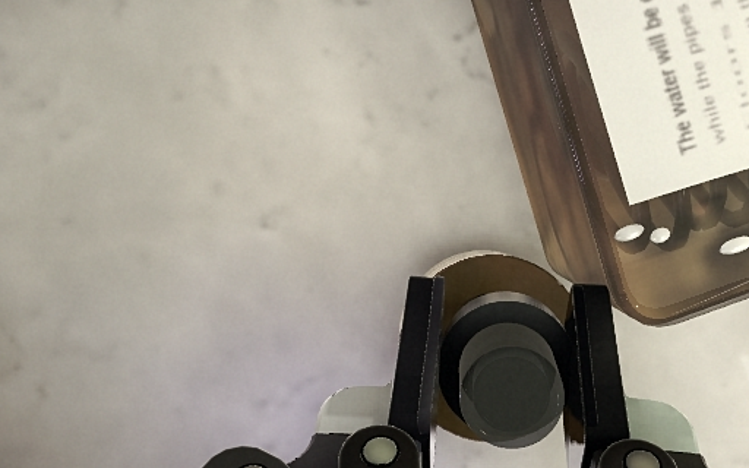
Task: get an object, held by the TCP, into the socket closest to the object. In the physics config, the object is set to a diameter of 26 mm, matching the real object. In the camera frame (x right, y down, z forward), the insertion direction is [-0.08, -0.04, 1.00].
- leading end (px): (504, 352)
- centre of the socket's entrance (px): (493, 349)
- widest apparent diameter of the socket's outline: 114 px
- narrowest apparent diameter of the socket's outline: 110 px
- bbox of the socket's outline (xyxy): [436, 293, 550, 404]
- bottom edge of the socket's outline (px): (493, 406)
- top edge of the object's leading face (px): (504, 289)
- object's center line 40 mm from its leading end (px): (511, 399)
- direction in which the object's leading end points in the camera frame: [0.01, -0.06, 1.00]
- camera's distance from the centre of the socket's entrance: 19.8 cm
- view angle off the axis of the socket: 10.7°
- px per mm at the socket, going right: 4.3
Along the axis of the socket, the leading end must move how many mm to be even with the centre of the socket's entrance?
Hard to tell from nearly end-on: roughly 13 to 34 mm. A side view would settle it.
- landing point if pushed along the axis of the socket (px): (492, 336)
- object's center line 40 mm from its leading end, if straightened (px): (534, 393)
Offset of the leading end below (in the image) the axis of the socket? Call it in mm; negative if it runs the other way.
-3.0
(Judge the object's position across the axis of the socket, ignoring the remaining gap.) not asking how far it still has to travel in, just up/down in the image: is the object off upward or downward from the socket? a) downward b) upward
b
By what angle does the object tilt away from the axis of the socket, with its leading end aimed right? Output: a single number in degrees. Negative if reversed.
+5.2
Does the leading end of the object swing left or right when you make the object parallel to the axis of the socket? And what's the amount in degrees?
left, 5.2°
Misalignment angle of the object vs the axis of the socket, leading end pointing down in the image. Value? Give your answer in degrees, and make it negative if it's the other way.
-1.4
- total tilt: 5.4°
